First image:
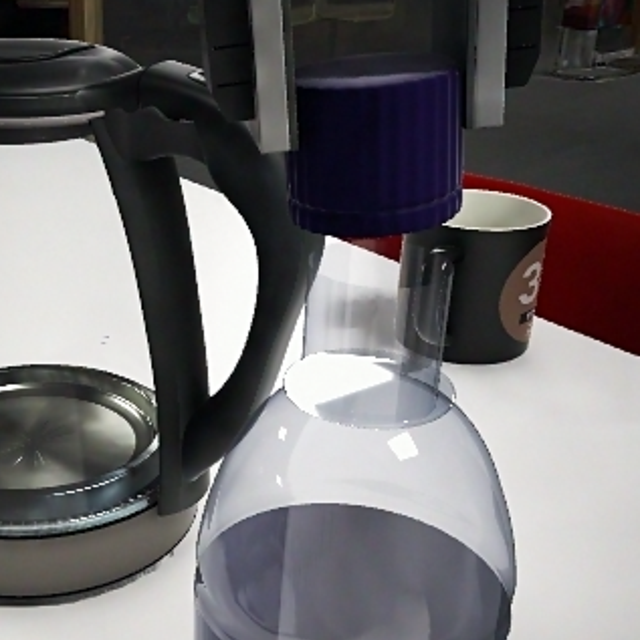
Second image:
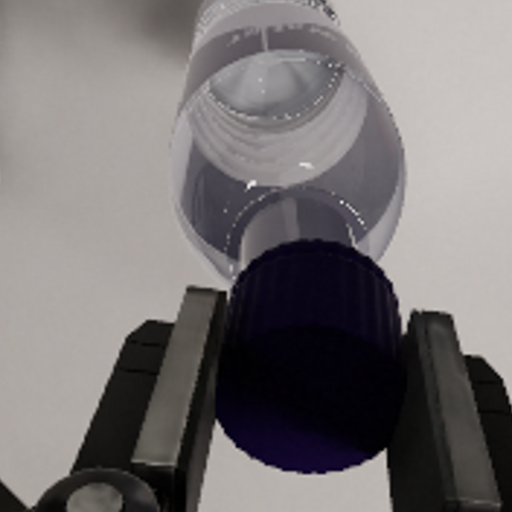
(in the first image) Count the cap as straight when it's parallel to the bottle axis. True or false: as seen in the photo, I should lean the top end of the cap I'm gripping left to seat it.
False
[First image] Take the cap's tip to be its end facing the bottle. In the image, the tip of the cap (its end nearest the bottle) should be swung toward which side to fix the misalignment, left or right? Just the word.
left
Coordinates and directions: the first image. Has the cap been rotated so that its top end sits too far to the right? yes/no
no
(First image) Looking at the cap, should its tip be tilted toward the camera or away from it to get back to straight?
toward
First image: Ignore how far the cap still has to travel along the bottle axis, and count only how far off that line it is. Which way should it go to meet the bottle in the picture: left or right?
Right
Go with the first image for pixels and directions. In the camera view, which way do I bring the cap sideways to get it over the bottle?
To the right
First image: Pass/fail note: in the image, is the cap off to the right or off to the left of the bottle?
Off to the left
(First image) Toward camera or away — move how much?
6 mm toward the camera.
